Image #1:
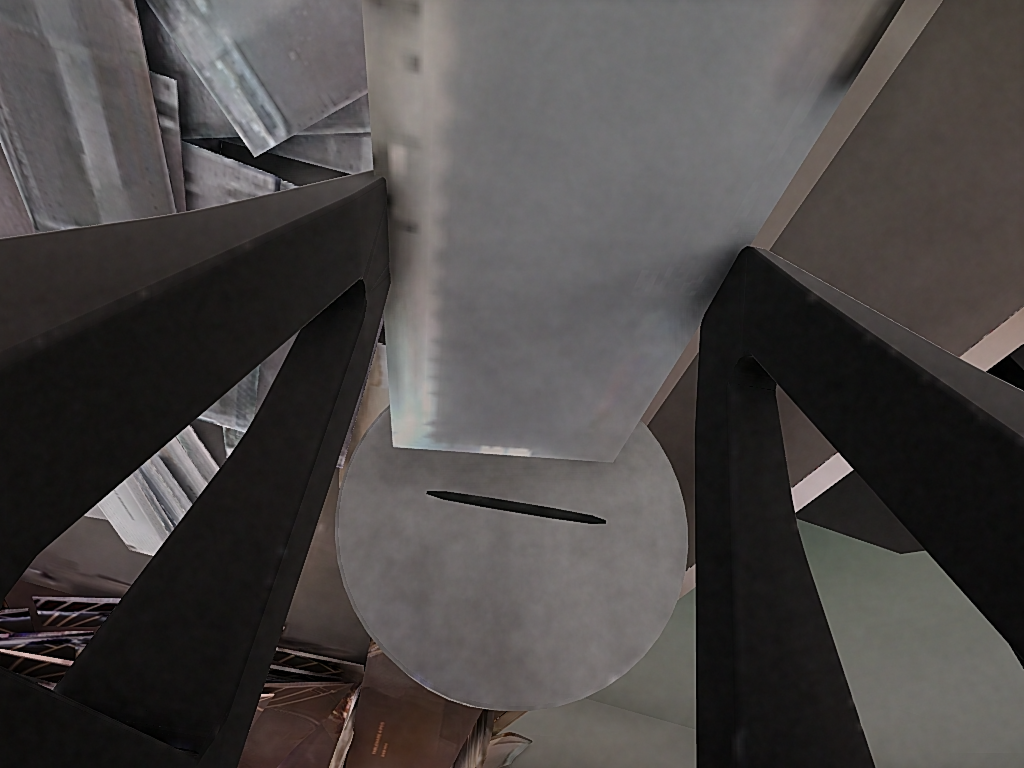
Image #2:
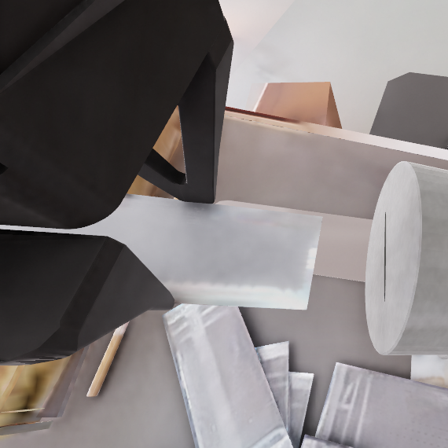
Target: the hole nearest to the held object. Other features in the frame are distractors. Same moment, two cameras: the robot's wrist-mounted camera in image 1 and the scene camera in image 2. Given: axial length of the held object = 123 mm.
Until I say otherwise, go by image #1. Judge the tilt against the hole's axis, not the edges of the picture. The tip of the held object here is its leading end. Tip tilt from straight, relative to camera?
5° toward the camera.
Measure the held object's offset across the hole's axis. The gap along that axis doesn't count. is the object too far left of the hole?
yes
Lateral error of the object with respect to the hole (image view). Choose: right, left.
Left
